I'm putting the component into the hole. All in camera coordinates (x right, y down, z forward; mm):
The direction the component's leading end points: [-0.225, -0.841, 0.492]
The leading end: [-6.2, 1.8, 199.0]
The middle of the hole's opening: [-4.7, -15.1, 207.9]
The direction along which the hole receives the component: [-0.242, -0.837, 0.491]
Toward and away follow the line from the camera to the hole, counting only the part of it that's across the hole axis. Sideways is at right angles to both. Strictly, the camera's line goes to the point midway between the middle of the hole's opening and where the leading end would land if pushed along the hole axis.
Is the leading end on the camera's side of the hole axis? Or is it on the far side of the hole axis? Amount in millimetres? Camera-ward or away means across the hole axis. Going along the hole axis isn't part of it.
Far side, 0.1 mm
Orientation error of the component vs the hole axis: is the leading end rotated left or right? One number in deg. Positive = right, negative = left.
1
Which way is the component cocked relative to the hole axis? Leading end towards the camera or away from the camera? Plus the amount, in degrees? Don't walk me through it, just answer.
0°
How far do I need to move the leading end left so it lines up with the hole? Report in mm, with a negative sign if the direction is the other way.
-6.1
